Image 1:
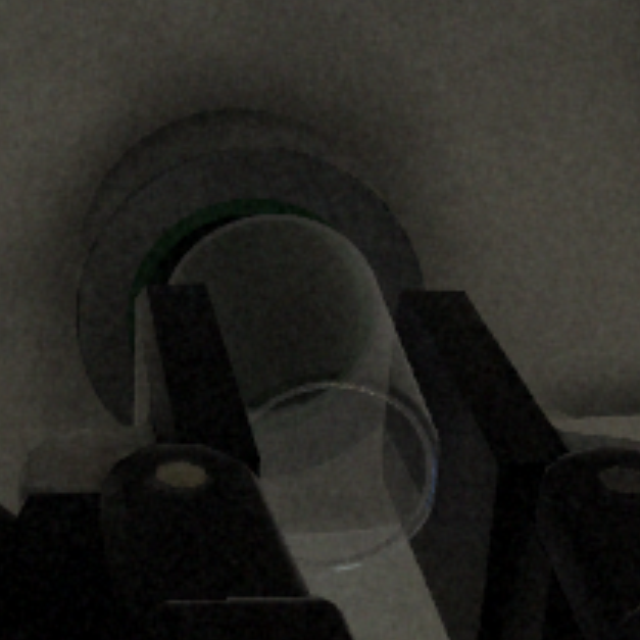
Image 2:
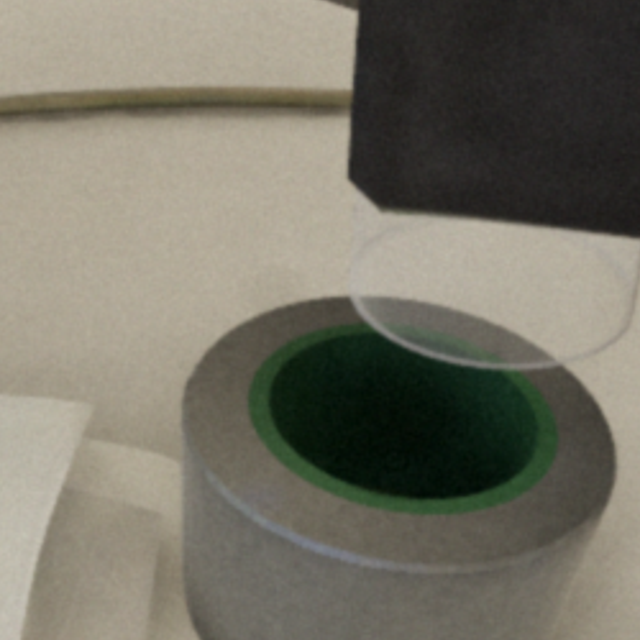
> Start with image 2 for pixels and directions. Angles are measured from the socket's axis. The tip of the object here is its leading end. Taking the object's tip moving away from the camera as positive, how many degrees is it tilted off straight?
4°
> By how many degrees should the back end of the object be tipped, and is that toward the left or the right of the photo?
7°, toward the right.
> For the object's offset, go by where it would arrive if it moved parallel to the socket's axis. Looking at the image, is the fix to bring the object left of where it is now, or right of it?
The fix is to bring it left.
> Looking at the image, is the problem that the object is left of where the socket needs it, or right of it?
It's right of it.
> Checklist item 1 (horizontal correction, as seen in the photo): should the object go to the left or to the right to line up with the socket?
Left
